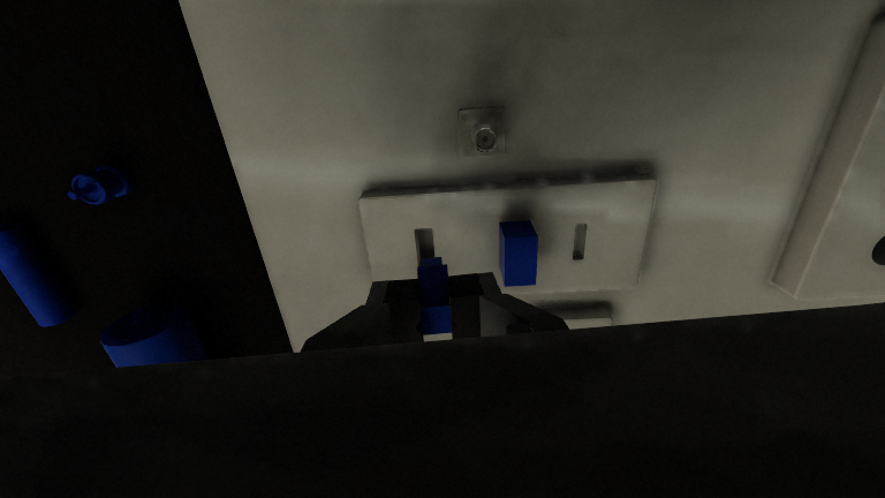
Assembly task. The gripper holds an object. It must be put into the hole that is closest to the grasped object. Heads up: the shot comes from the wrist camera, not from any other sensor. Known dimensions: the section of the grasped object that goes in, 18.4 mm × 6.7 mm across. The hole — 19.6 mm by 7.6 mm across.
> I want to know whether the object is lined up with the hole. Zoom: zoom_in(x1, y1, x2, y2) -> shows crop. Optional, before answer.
zoom_in(360, 200, 510, 350)
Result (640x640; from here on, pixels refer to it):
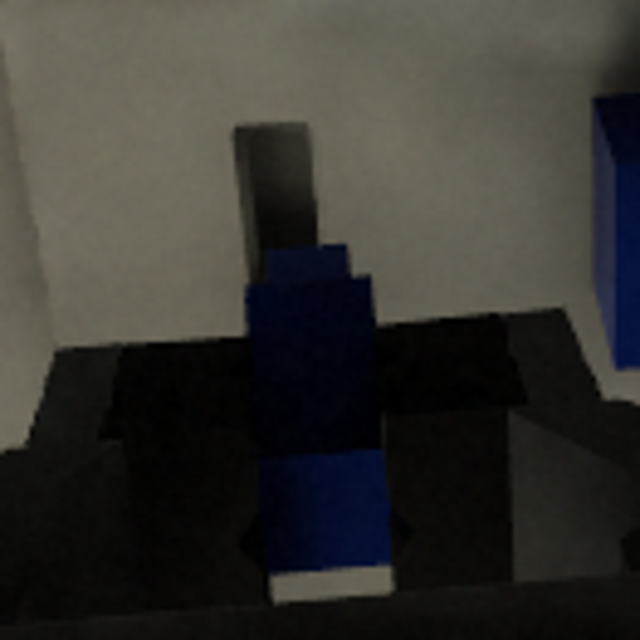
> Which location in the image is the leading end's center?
(317, 344)
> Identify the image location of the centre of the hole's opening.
(279, 213)
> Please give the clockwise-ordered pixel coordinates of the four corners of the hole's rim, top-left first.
(230, 126), (308, 121), (325, 296), (251, 300)
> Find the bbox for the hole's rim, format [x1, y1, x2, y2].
[230, 121, 325, 300]
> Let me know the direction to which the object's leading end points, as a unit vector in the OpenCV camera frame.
[-0.04, -0.39, 0.92]
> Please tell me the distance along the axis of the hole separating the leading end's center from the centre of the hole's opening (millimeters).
25.3 mm
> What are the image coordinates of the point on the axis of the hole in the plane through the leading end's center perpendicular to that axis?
(263, 348)
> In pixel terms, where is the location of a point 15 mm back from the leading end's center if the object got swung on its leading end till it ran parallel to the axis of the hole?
(310, 447)
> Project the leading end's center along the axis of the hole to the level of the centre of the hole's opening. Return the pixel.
(325, 210)
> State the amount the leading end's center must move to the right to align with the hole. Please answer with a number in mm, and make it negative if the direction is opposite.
-4.5
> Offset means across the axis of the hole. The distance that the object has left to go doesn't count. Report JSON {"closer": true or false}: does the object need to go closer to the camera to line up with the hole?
{"closer": false}
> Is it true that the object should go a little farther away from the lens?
Yes
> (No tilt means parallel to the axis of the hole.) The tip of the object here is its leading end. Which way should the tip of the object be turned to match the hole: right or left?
Right
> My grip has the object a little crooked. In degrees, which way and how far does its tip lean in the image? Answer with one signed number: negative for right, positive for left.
2.9°
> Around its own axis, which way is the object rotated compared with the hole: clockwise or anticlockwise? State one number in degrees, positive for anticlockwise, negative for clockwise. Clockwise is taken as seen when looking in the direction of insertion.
-0.1
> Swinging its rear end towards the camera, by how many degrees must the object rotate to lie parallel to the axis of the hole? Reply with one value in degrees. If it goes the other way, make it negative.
-3.9
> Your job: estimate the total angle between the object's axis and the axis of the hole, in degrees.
4.8°
